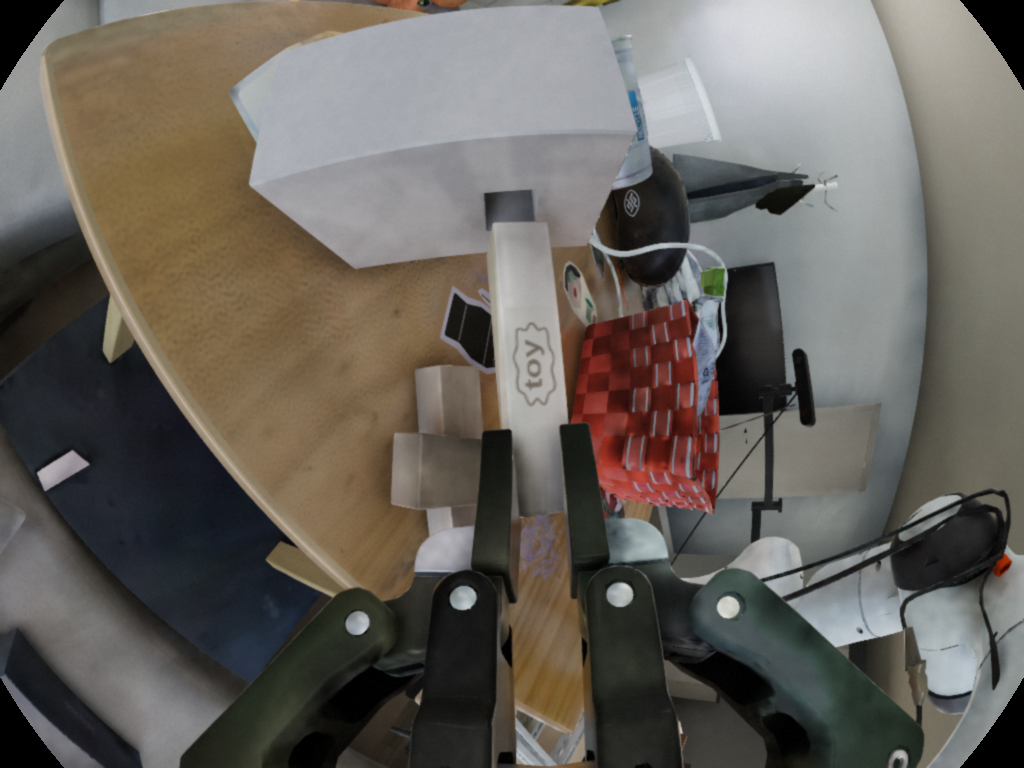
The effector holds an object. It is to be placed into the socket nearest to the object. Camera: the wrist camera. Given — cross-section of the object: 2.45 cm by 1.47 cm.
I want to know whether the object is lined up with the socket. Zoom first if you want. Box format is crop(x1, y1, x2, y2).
crop(300, 130, 710, 540)
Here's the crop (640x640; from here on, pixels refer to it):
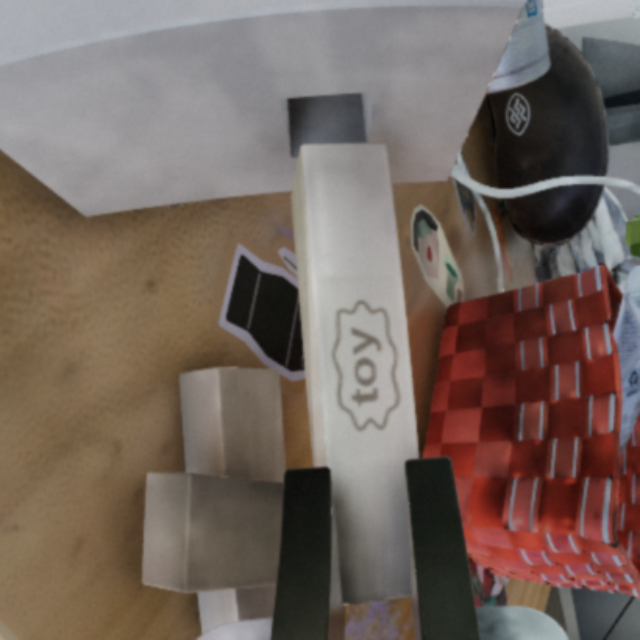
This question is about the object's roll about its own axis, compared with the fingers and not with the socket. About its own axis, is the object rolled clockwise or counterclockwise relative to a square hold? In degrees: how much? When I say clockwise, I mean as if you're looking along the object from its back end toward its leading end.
11° clockwise
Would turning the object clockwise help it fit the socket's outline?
No.
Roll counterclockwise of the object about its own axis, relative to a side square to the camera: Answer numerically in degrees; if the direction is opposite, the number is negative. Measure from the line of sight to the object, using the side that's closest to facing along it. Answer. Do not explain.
-10
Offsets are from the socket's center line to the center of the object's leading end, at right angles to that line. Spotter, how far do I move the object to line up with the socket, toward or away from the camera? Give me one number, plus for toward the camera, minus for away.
+3.1 mm
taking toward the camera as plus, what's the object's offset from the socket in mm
-3.1 mm
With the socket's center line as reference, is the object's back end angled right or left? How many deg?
0°
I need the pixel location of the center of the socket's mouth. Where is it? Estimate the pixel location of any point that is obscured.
(328, 127)
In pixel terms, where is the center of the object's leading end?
(334, 169)
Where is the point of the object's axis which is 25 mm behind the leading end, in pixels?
(347, 301)
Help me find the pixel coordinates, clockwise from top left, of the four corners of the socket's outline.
(279, 99), (373, 92), (367, 152), (291, 157)
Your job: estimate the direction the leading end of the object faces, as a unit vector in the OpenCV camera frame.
[-0.09, -1.00, 0.03]
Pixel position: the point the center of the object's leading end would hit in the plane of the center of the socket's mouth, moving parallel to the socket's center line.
(331, 134)
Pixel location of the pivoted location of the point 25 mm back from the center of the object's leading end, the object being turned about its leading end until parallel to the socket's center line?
(346, 301)
